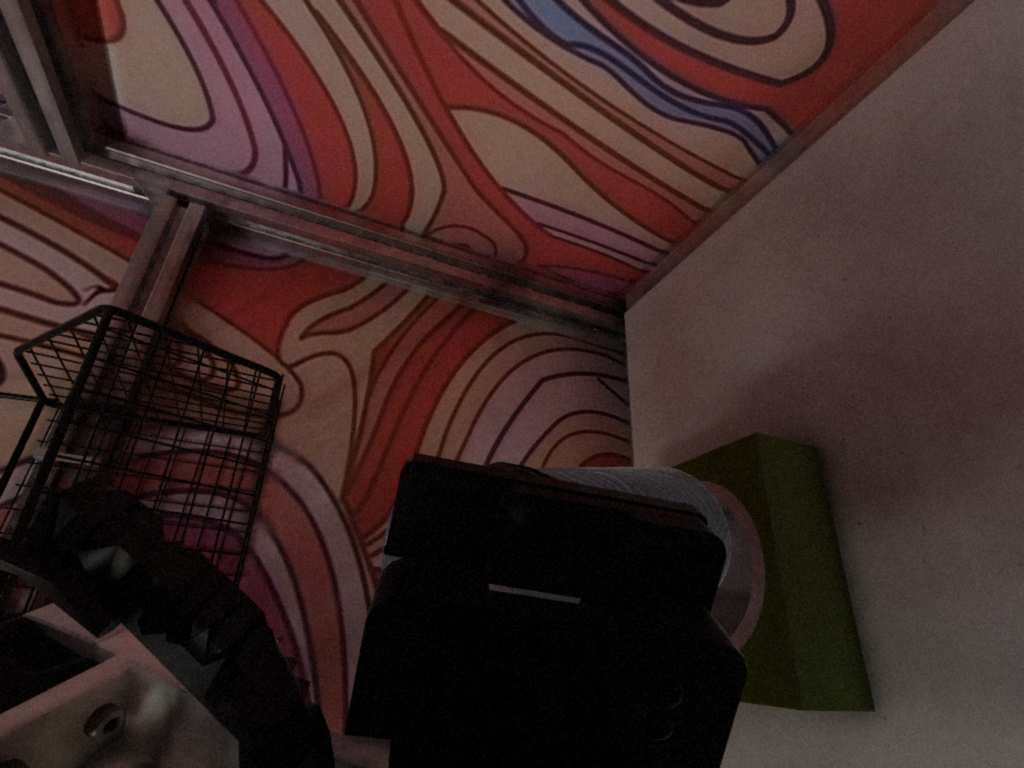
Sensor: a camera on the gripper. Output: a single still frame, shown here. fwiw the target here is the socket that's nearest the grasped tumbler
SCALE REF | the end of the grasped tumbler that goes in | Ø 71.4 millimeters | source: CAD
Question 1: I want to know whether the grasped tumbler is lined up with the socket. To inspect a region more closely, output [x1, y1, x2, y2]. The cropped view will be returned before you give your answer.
[510, 370, 880, 740]
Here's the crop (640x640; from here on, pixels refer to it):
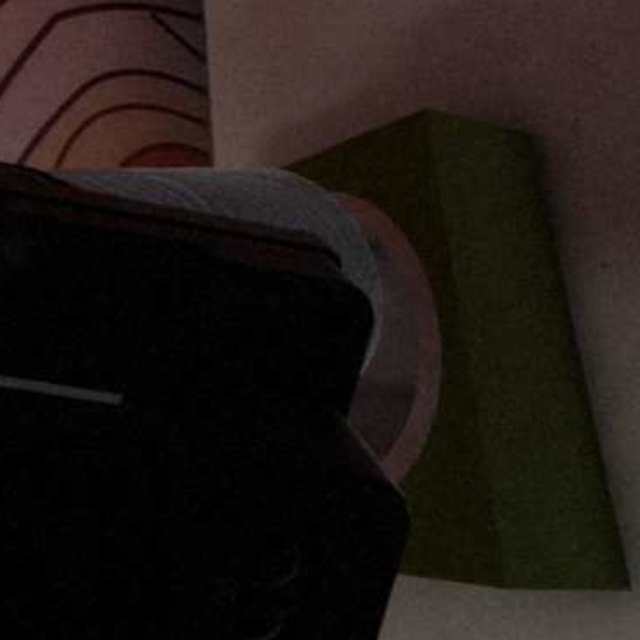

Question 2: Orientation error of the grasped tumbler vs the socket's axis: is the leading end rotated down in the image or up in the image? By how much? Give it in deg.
13° up

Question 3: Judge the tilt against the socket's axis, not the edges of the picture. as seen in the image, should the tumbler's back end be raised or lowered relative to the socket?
it should be raised.

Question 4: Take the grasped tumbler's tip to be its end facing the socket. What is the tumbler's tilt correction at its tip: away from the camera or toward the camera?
The tip needs 20° toward the camera.

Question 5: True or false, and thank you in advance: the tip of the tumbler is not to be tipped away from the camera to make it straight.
True

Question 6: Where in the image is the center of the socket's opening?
(322, 339)

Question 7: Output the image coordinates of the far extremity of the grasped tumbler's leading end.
(182, 281)

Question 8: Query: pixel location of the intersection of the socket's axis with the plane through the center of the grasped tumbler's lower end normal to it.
(270, 333)

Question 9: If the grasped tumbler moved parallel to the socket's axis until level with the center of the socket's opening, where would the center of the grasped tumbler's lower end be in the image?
(325, 289)
